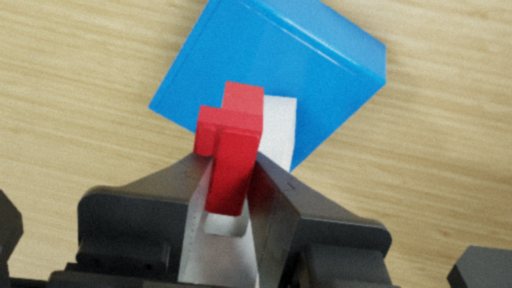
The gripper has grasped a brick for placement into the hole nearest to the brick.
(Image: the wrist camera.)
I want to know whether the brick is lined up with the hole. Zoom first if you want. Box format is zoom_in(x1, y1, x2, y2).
zoom_in(170, 98, 360, 288)
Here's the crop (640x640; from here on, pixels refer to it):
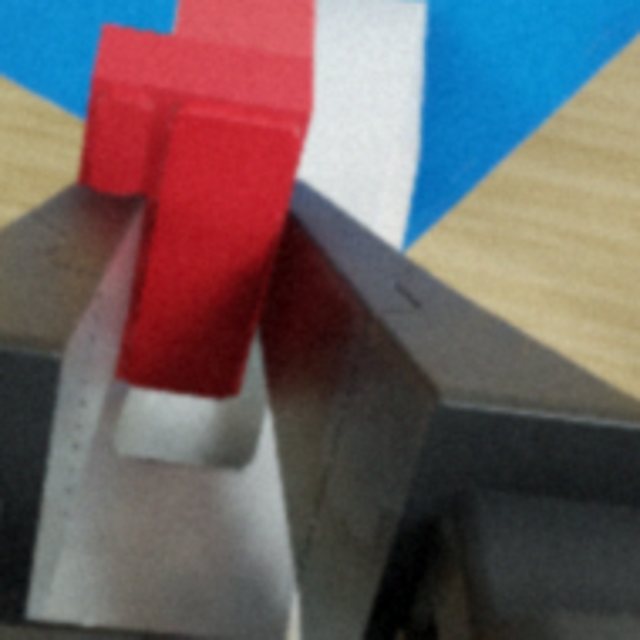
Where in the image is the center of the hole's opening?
(208, 364)
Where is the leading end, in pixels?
(185, 311)
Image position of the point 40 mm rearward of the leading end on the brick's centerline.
(235, 80)
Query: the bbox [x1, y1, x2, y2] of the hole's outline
[107, 269, 299, 472]
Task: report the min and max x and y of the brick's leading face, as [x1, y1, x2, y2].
[112, 223, 249, 409]
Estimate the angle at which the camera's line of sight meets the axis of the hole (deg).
42°
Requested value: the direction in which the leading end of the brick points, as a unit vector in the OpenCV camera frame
[-0.19, 0.74, 0.64]
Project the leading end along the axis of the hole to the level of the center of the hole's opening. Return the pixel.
(190, 364)
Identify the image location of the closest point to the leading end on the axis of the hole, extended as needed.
(204, 311)
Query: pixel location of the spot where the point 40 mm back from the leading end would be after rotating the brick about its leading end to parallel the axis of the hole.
(163, 74)
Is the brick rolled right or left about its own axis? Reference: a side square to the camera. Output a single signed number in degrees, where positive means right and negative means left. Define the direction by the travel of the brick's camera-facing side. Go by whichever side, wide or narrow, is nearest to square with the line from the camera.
4
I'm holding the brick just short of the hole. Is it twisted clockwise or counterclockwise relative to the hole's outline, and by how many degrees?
Counterclockwise, 9 degrees.
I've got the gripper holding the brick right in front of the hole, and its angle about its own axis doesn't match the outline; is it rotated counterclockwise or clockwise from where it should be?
It's rotated 9° counterclockwise from where it should be.
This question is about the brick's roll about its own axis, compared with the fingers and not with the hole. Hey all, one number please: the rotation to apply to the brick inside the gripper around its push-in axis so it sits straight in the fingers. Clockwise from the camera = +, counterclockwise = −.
-2°
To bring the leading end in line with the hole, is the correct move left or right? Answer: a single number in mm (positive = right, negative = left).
2.6
